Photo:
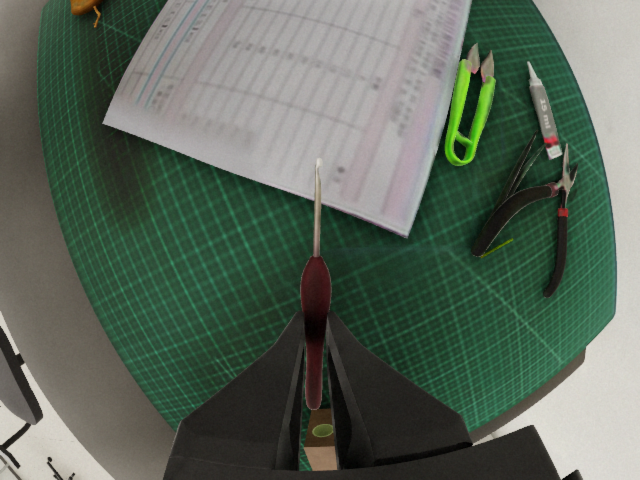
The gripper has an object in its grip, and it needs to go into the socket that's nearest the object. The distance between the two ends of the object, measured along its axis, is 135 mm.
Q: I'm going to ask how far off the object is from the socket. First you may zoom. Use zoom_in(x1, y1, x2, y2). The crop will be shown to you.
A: zoom_in(270, 340, 370, 440)
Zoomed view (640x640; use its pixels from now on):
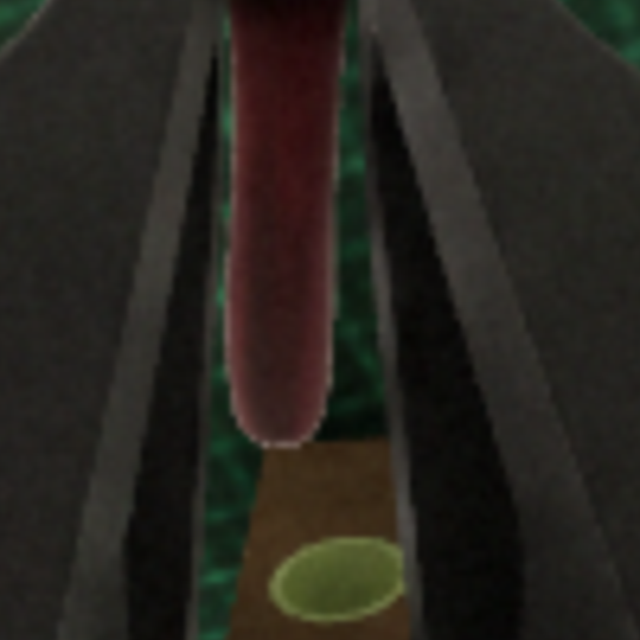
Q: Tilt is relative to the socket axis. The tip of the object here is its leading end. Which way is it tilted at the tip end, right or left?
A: left
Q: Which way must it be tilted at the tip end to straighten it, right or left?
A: right
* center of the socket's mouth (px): (341, 578)
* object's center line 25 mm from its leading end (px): (281, 277)
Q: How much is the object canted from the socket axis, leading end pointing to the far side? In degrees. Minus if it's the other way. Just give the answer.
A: 18
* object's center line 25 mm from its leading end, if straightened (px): (219, 223)
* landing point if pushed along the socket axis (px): (332, 608)
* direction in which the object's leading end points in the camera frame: [-0.03, 0.91, 0.41]
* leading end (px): (279, 430)
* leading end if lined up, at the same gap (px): (289, 401)
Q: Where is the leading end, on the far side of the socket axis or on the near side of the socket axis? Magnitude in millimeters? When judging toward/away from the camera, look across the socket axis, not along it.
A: 4 mm to the near side
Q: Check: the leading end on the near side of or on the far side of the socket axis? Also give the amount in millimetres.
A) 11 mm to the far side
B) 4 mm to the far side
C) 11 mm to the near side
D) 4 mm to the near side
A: D
